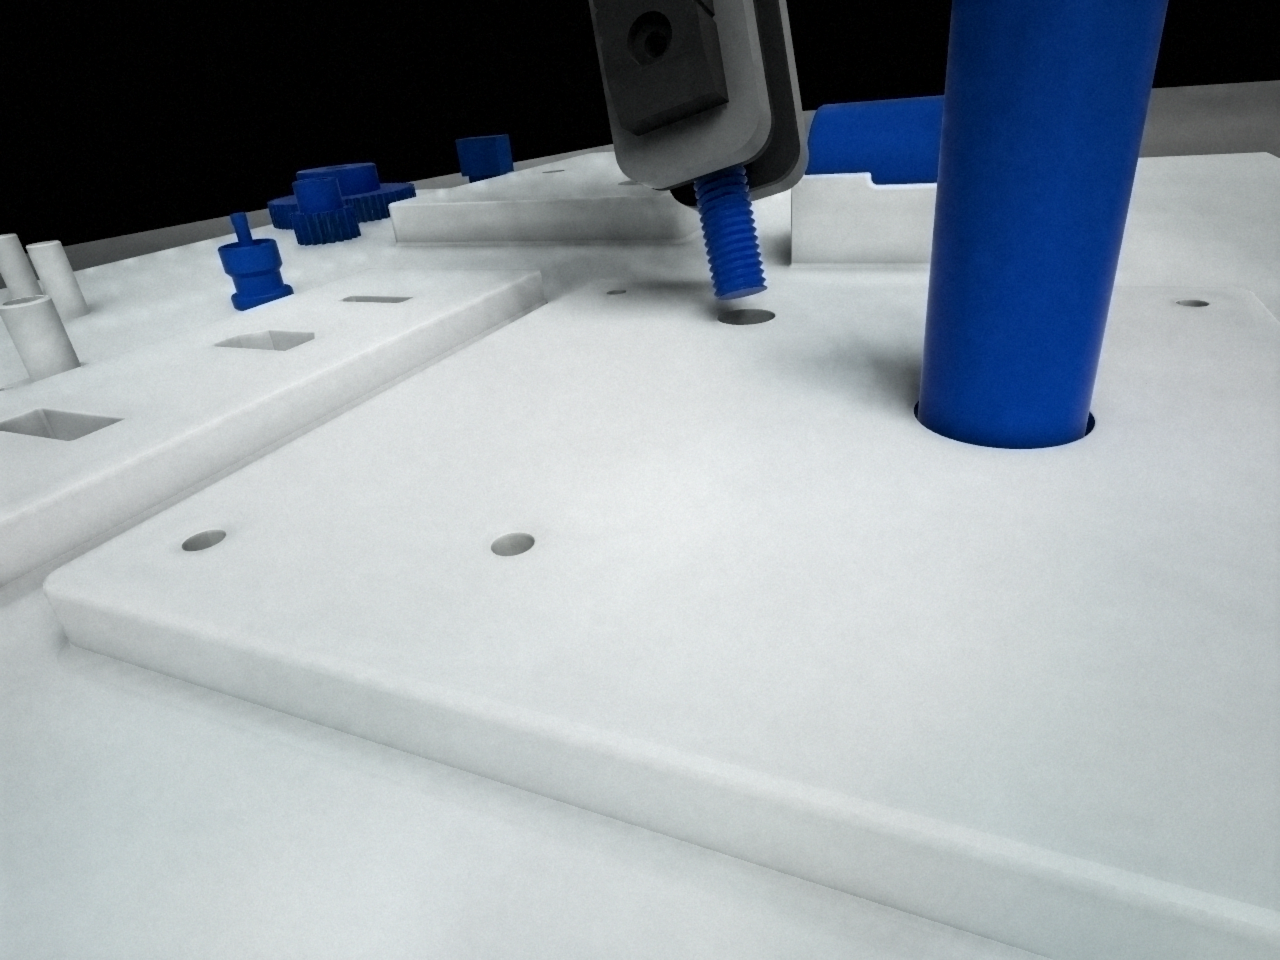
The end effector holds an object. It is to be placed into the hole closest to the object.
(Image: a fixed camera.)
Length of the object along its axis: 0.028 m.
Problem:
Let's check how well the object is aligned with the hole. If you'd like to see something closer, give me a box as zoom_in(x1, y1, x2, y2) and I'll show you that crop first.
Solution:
zoom_in(660, 150, 920, 410)
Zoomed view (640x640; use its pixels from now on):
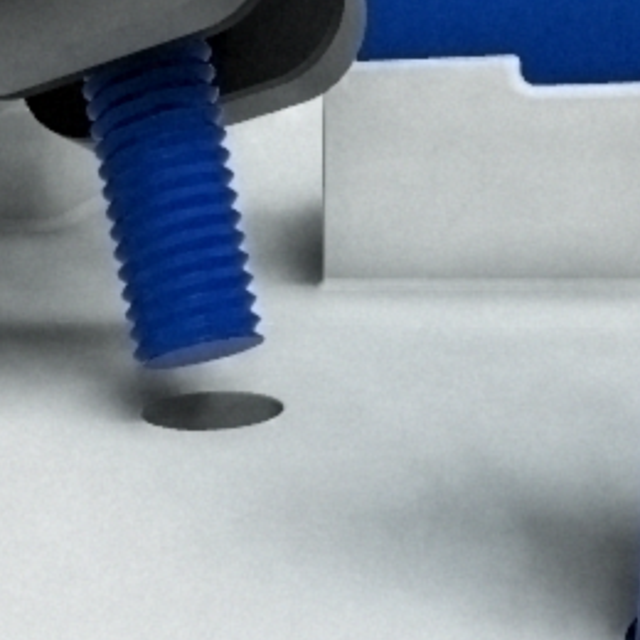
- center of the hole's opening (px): (212, 408)
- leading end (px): (199, 354)
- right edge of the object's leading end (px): (265, 339)
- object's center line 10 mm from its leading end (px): (169, 194)
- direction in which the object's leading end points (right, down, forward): [0.19, 0.98, 0.05]
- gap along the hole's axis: 4 mm
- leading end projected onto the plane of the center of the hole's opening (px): (201, 418)
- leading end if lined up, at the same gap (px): (210, 345)
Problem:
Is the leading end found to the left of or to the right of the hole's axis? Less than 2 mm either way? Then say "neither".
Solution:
neither
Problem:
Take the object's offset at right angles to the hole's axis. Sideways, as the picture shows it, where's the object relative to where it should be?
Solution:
Too far left
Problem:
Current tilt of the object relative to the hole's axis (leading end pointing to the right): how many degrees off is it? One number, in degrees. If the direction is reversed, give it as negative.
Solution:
9
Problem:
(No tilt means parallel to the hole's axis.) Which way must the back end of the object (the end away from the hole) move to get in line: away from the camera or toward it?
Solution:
Toward it
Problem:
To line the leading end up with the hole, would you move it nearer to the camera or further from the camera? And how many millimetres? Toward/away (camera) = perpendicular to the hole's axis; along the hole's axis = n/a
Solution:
2 mm further
